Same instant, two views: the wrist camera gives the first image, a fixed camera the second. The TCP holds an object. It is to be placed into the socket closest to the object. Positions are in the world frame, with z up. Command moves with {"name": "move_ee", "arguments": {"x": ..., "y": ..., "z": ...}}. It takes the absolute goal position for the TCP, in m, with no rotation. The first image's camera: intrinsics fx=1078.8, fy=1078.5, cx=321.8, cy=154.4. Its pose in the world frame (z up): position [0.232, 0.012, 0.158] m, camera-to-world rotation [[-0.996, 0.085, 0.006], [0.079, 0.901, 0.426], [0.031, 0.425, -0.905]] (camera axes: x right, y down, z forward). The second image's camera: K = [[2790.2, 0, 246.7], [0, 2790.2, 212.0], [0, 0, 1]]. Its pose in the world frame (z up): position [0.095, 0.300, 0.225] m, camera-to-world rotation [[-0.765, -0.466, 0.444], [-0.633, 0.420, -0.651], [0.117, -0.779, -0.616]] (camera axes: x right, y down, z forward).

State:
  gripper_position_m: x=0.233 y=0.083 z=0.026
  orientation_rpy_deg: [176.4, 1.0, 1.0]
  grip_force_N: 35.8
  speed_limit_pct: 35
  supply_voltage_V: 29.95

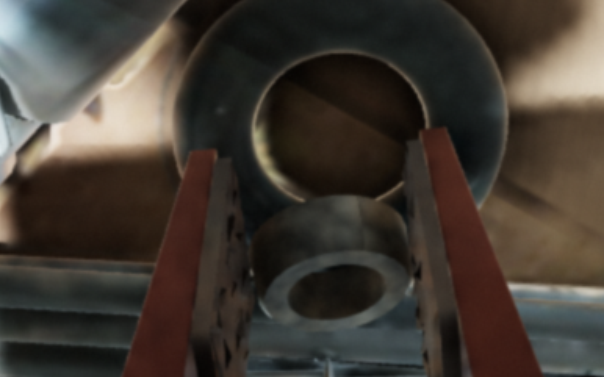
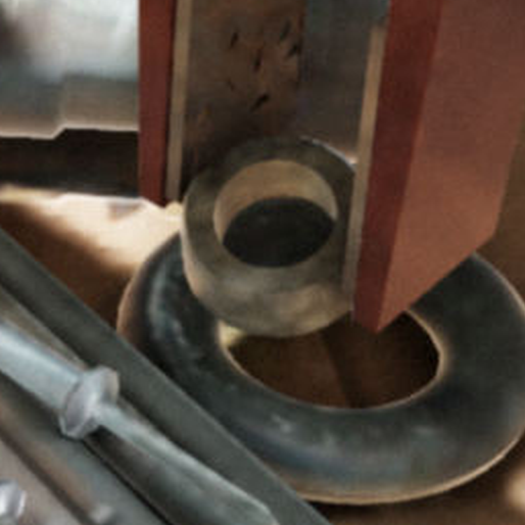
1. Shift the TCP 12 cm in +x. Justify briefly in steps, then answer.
Now at x=0.233 y=0.083 z=0.026
Move by x=0.120 y=0.000 z=0.000
x: 0.233 + 0.120 = 0.353
y: 0.083 + 0.000 = 0.083
z: 0.026 + 0.000 = 0.026
=> {"name": "move_ee", "arguments": {"x": 0.353, "y": 0.083, "z": 0.026}}
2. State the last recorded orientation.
[176.4, 1.0, 1.0]
